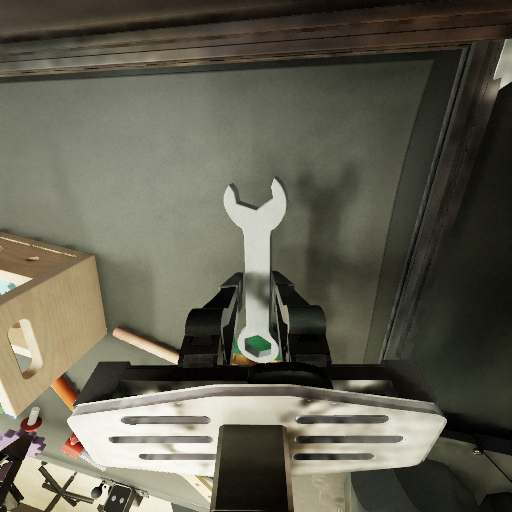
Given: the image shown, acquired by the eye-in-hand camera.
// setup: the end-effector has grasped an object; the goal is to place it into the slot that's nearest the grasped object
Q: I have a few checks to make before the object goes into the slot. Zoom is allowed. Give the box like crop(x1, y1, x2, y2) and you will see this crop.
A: crop(150, 220, 330, 400)
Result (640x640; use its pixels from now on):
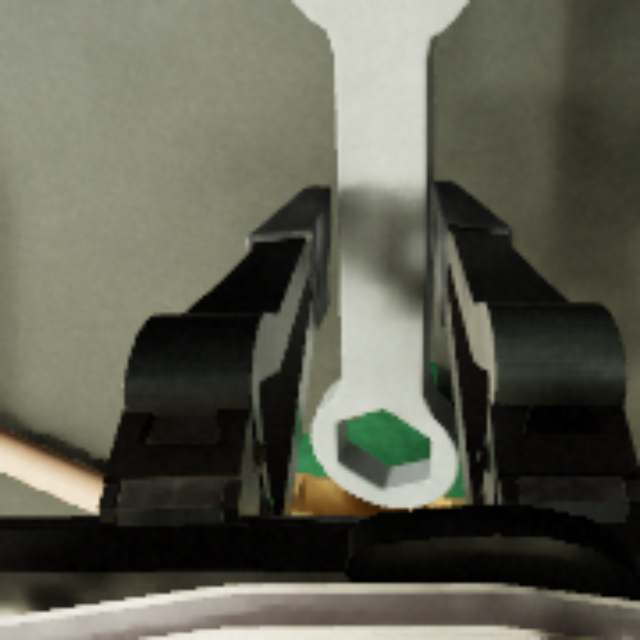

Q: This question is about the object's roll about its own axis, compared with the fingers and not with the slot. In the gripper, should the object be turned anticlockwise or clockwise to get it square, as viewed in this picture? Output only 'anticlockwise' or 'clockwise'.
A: anticlockwise

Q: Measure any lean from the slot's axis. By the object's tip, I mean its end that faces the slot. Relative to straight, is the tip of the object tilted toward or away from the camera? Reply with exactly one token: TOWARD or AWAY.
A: AWAY

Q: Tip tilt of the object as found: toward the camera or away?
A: As found, the tip is tilted 2° away from the camera.

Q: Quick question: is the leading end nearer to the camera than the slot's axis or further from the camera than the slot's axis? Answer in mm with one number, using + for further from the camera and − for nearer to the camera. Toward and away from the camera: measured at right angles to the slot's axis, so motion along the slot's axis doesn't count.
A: -0.8
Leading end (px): [388, 494]
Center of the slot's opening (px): [371, 505]
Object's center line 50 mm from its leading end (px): [387, 340]
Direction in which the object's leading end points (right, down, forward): [0.01, 0.90, 0.44]
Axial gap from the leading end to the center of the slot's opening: 4.3 mm
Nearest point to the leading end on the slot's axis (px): [370, 493]
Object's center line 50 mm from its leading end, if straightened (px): [384, 337]
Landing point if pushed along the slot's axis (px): [389, 507]
